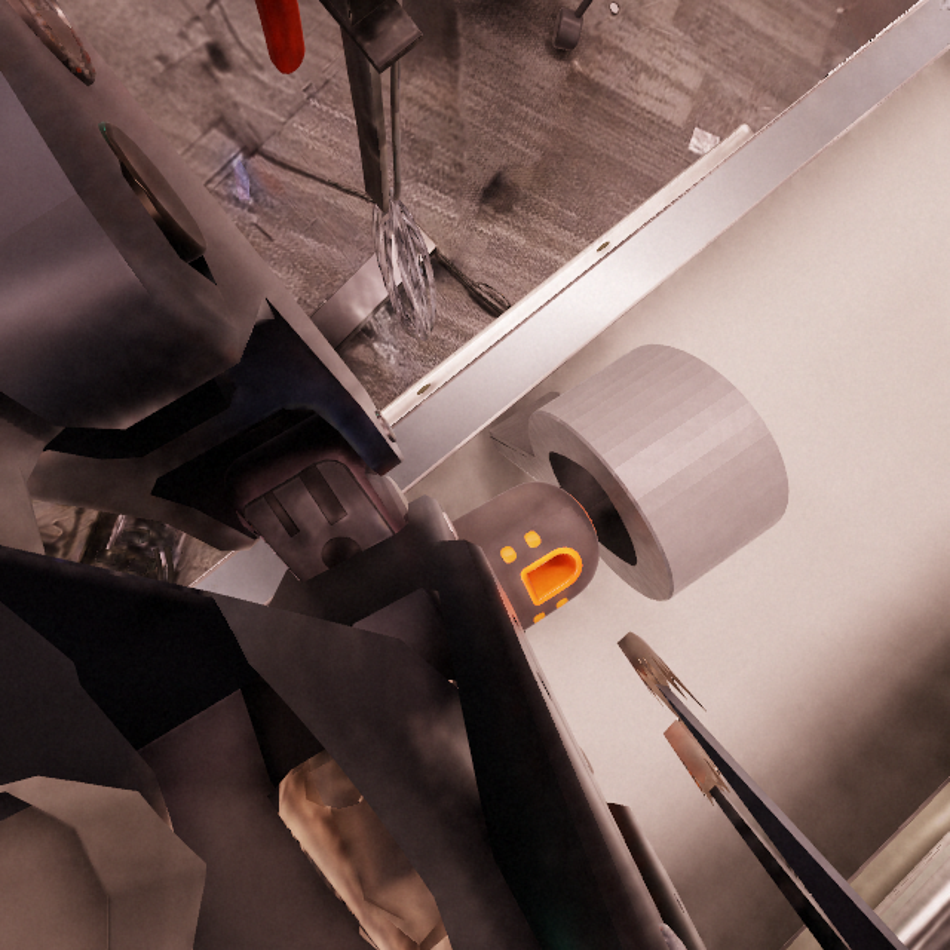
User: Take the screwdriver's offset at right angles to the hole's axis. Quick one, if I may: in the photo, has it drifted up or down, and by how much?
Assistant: Down, 0.6 mm
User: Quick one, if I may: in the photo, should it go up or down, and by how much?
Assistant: Up, 0.6 mm
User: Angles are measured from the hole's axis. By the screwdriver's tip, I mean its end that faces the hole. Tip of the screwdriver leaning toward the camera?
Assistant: No
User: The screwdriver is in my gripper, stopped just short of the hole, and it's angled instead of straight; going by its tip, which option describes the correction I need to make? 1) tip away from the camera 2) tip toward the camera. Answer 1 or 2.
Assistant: 2
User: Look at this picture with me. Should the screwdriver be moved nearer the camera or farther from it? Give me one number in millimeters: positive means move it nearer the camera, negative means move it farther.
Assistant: -3.1 mm
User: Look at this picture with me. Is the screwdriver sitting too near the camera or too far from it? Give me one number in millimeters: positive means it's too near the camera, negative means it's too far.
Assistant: +3.1 mm
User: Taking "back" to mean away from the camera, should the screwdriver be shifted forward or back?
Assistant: back
